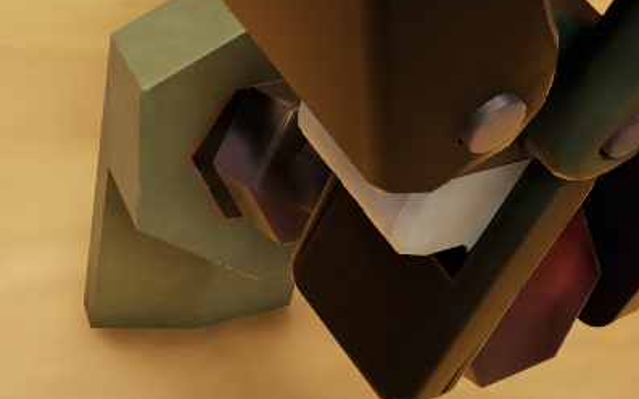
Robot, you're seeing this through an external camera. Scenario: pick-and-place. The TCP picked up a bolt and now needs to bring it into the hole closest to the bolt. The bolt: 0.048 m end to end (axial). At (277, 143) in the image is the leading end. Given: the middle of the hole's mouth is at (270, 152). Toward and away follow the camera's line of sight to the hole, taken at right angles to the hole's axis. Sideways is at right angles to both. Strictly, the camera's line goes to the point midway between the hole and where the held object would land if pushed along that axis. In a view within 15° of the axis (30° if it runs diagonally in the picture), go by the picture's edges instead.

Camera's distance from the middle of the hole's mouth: 16.7 cm
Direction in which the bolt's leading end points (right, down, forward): [-0.57, -0.40, 0.72]
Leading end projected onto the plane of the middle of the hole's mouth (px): (267, 130)
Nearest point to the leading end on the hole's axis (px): (280, 166)

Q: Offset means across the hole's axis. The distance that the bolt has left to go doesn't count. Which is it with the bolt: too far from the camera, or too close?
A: Too close to the camera, 3.4 mm.

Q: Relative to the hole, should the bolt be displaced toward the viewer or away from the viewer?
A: Away from the viewer

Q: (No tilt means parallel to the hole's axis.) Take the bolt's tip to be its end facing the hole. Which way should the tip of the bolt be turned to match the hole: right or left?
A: Right

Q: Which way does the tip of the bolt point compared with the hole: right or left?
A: Left
